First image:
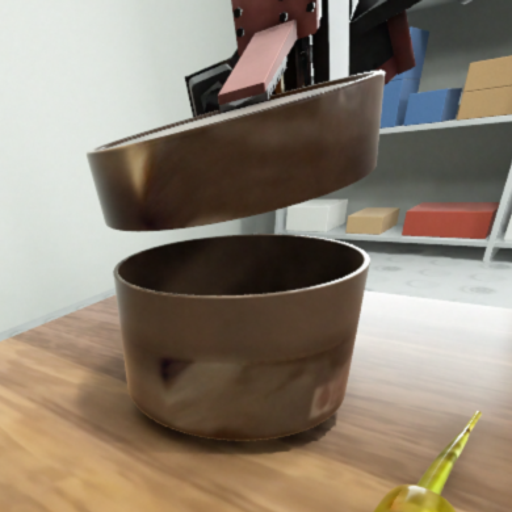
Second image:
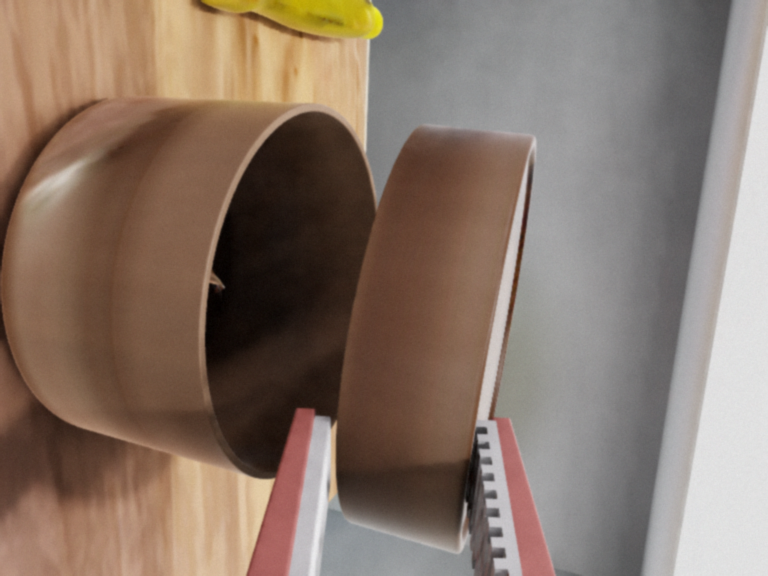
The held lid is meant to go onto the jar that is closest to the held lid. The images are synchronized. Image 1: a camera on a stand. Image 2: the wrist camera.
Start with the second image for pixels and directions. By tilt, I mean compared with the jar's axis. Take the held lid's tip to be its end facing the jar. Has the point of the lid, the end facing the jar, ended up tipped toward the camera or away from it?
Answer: Toward the camera
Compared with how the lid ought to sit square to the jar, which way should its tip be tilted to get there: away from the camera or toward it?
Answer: Away from the camera
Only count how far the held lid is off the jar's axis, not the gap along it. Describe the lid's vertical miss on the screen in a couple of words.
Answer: Too far down
